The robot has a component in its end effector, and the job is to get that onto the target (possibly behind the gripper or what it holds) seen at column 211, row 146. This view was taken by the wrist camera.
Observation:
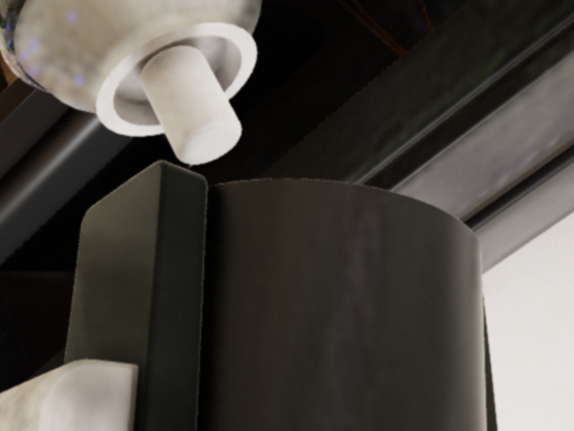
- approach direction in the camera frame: [-0.45, -0.78, 0.44]
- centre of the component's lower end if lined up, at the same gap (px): (276, 270)
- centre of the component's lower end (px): (311, 249)
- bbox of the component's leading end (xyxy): [145, 176, 481, 302]
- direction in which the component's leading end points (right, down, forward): [0.08, -0.88, 0.48]
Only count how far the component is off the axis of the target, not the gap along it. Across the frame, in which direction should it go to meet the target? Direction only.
left
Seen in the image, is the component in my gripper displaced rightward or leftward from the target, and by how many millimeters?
Rightward, 6.3 mm
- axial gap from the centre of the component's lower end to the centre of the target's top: 24.4 mm
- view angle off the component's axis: 69 degrees
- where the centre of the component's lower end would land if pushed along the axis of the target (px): (244, 126)
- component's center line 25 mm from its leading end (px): (299, 416)
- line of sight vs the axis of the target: 63 degrees
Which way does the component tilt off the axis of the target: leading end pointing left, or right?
right
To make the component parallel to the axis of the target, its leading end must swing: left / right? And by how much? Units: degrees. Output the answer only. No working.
left, 30 degrees
